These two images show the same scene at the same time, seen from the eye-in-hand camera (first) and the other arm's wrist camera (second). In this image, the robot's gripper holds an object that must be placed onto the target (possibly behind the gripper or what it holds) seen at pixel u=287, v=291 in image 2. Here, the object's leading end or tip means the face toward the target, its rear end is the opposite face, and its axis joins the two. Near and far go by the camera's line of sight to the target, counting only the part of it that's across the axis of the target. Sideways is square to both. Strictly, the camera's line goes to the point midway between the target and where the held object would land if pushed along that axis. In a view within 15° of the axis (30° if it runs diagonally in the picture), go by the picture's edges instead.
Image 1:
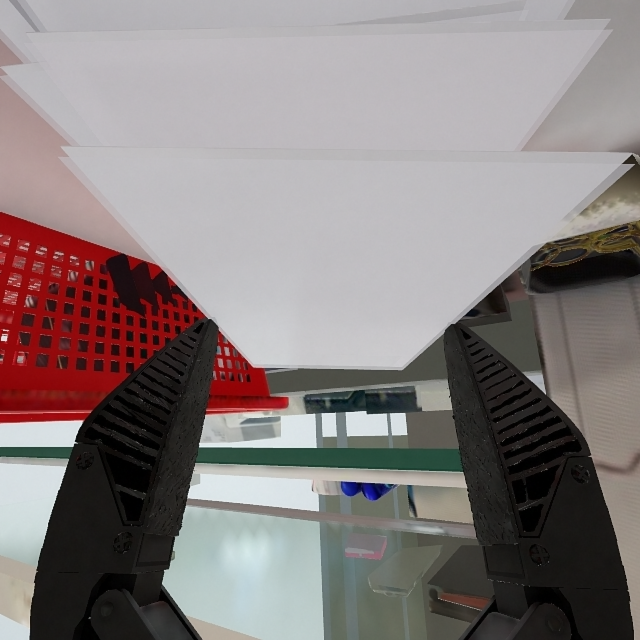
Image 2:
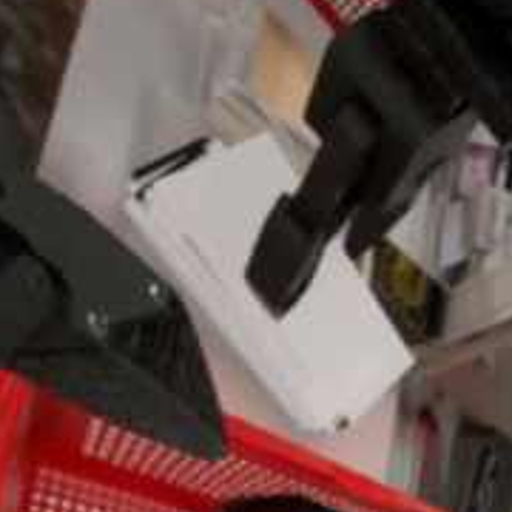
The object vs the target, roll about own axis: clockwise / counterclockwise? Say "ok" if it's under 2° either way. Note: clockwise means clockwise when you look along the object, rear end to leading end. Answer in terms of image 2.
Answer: ok
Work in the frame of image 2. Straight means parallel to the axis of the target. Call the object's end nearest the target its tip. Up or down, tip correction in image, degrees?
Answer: Up 3°
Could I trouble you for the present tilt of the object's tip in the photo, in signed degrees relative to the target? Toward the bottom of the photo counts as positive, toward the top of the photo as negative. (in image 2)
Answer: +3°
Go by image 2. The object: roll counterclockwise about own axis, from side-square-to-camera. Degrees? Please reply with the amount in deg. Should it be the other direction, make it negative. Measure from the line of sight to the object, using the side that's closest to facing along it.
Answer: -2
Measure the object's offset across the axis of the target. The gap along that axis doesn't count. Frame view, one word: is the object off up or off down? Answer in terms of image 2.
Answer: down
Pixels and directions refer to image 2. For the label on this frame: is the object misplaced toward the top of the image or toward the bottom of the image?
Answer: Bottom
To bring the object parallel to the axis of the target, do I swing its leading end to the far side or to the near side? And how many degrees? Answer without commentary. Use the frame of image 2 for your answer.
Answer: 4° to the near side
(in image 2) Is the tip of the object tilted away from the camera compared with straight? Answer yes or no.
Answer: yes
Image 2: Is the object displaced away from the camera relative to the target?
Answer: Yes
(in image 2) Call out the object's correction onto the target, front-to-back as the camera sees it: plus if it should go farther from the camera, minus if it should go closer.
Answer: -3.8 mm
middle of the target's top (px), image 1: (318, 265)
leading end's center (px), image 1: (331, 320)
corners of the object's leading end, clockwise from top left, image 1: (60, 145), (632, 152), (402, 366), (253, 363)
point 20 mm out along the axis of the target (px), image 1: (321, 317)
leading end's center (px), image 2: (311, 285)
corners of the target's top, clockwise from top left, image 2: (152, 181), (246, 138), (385, 370), (324, 428)
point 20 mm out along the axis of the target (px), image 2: (303, 279)
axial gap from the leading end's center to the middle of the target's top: 20.1 mm
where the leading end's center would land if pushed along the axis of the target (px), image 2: (295, 296)
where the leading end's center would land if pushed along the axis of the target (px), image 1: (328, 270)
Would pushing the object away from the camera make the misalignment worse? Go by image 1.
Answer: Yes
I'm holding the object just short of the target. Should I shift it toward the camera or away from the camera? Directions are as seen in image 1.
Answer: I should shift it toward the camera.
